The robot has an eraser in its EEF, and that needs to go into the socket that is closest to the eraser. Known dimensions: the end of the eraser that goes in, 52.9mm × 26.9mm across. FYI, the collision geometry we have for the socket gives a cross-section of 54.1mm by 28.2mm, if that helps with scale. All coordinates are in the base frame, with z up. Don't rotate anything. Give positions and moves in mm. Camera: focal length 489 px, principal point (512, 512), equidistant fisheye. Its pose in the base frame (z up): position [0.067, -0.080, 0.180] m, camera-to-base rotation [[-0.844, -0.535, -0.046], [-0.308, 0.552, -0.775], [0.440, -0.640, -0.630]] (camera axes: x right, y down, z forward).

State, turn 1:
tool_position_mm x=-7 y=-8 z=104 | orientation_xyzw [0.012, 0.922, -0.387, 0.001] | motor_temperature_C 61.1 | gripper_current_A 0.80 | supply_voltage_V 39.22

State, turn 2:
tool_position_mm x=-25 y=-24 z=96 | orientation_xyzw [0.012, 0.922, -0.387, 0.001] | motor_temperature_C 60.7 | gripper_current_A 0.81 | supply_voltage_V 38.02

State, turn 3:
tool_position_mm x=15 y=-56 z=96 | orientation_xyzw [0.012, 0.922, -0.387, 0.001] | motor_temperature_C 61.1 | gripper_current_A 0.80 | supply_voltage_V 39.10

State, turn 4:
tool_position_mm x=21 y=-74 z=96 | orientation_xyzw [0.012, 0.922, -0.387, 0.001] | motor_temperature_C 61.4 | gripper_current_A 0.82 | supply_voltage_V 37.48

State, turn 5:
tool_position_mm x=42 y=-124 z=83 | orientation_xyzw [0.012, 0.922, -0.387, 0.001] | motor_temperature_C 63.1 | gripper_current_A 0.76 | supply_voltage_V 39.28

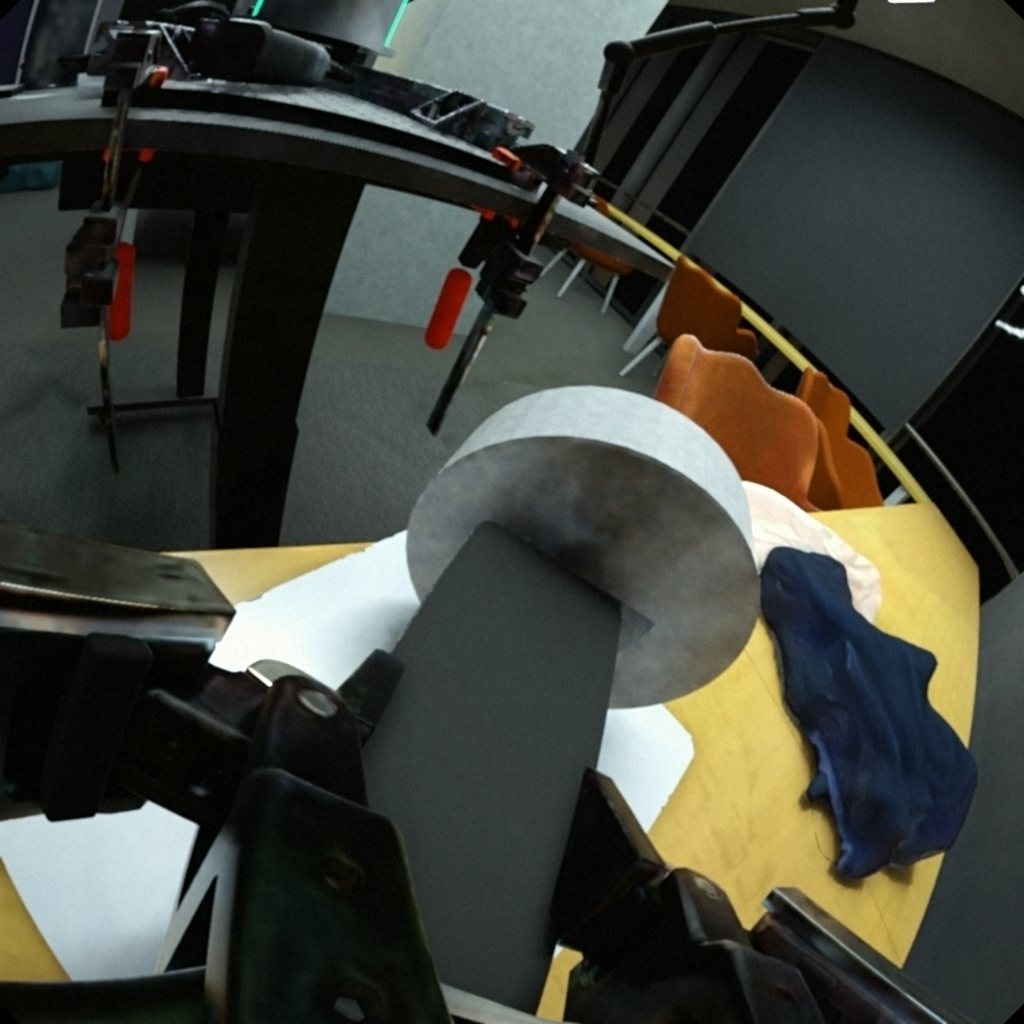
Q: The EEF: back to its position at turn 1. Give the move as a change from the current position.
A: x=-49 y=116 z=21
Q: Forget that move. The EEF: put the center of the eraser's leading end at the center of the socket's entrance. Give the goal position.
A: x=25 y=-133 z=75
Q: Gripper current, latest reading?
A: 0.76 A
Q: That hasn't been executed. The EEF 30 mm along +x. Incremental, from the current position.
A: x=30 y=0 z=0
